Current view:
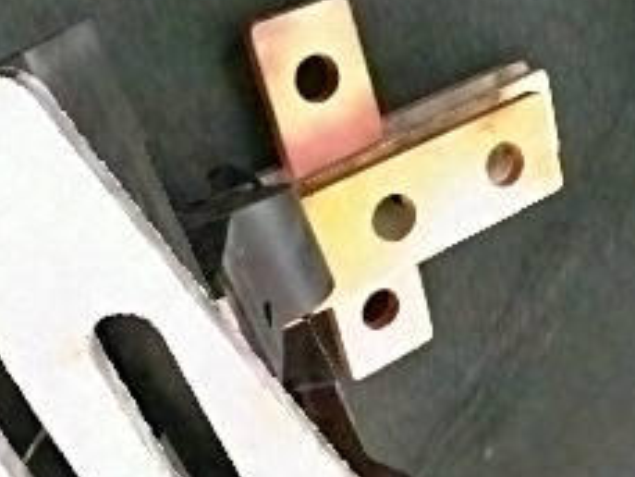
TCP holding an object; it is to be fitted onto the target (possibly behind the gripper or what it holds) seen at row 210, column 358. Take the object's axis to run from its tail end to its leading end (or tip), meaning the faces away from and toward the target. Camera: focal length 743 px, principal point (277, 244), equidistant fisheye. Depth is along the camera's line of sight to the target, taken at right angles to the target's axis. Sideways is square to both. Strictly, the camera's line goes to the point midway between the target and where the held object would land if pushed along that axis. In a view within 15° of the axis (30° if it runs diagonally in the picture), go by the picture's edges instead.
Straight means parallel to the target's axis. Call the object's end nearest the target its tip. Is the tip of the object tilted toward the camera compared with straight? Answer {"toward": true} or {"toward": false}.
{"toward": false}
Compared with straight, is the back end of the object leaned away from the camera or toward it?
Toward the camera
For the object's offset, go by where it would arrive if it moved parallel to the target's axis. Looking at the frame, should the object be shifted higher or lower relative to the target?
Lower
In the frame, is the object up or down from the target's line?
It's up from the line in the frame.
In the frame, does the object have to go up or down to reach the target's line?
It has to go down in the frame.
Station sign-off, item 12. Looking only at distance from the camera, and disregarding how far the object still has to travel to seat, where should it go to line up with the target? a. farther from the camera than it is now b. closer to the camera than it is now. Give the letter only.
b
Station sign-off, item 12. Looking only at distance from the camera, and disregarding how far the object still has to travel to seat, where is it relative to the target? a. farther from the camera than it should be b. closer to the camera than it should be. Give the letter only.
a
